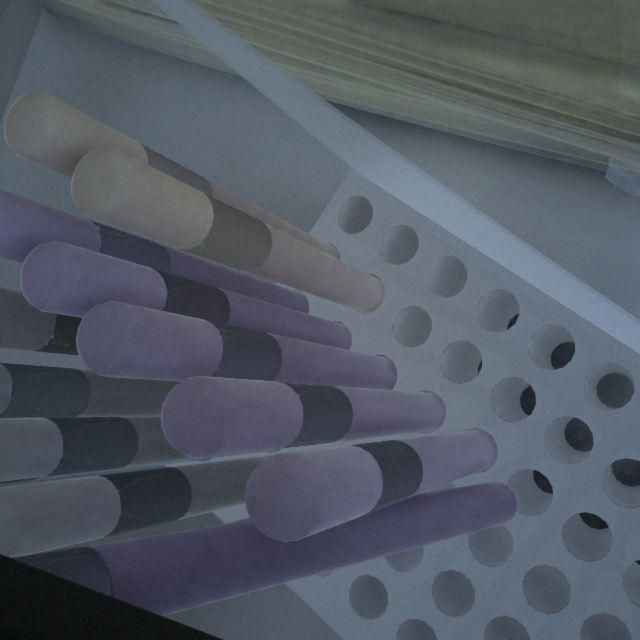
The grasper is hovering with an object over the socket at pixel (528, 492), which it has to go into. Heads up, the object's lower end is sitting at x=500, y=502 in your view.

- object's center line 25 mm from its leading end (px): x=440, y=515
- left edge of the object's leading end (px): x=481, y=500
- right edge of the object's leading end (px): x=519, y=504
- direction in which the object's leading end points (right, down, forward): [0.62, 0.10, 0.78]
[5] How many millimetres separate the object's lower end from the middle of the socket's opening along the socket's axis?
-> Hard to tell from nearly end-on: probably 0 to 11 mm. A look from the side would help.
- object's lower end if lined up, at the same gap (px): x=526, y=494
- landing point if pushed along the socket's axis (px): x=502, y=500
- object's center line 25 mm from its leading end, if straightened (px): x=475, y=519
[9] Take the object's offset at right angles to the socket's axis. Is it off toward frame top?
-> No
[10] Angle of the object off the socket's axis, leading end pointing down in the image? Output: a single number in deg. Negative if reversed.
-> 0
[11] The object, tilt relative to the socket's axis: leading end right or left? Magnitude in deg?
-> 15° right
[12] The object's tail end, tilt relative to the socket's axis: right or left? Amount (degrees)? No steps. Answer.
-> 15° left
